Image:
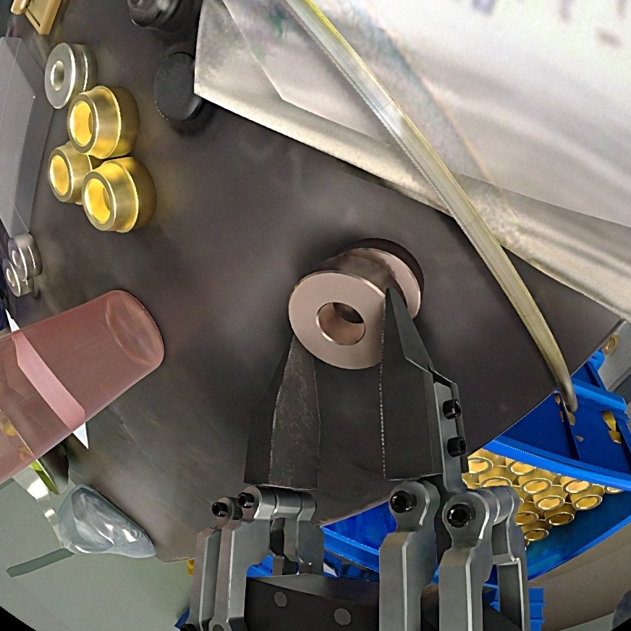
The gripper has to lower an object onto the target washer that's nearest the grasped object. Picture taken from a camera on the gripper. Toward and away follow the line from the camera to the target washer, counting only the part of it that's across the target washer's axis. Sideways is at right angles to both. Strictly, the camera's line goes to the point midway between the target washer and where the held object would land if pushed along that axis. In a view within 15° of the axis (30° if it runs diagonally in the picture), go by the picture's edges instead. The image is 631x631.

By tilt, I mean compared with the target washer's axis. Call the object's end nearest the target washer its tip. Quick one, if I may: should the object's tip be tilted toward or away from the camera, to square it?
Away
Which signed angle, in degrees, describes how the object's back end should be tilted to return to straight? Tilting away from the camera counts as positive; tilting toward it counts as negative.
-3°
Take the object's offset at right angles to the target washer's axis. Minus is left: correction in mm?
3 mm
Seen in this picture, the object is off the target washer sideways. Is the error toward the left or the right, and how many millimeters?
Toward the left, 3 mm
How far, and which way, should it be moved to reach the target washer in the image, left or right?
3 mm right
